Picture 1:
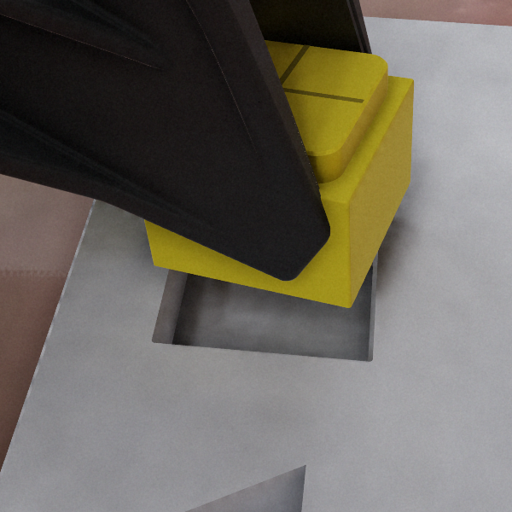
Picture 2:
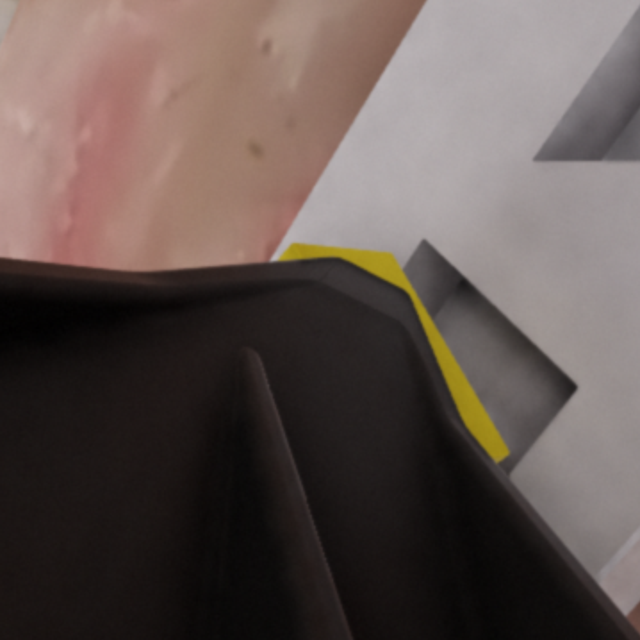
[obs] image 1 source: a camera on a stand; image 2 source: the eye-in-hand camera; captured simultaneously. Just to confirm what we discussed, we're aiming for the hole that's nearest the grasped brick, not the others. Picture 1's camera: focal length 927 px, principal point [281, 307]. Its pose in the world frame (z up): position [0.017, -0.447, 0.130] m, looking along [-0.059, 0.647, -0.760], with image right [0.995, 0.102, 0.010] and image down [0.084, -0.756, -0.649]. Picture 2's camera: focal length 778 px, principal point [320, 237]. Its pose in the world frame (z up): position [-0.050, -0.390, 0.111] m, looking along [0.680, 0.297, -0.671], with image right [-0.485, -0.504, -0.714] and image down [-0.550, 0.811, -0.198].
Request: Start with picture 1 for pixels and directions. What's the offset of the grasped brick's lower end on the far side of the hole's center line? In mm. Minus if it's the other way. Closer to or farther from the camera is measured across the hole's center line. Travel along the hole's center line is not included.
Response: 4.5

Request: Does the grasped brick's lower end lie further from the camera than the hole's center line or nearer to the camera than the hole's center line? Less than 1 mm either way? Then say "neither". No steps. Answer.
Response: further

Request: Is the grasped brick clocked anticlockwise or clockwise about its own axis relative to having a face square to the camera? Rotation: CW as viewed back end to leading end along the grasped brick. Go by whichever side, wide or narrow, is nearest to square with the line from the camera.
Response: clockwise

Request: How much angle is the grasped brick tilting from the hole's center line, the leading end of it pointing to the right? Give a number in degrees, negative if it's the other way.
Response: 4

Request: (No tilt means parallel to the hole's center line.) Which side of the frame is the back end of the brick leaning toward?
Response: Left

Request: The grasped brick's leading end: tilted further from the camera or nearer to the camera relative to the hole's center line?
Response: nearer

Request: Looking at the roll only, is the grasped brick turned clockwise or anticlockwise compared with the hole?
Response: clockwise

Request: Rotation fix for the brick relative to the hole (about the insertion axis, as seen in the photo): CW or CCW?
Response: CCW

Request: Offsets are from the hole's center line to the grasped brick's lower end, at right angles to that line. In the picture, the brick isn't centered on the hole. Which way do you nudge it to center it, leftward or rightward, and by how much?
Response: Leftward, 2.1 mm

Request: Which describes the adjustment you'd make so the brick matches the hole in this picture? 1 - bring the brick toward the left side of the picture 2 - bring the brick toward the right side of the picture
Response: 1
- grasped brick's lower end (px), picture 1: [286, 222]
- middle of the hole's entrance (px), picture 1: [273, 270]
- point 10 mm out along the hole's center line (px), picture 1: [273, 226]
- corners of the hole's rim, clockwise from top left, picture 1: [188, 192], [380, 207], [372, 361], [150, 342]
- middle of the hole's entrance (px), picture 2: [427, 395]
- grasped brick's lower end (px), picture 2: [373, 408]
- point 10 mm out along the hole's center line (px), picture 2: [381, 390]
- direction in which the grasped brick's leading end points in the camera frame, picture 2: [0.71, 0.08, 0.70]
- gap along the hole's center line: 6.5 mm
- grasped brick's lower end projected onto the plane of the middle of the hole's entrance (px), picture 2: [403, 411]
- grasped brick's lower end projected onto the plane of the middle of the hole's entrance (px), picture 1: [286, 250]
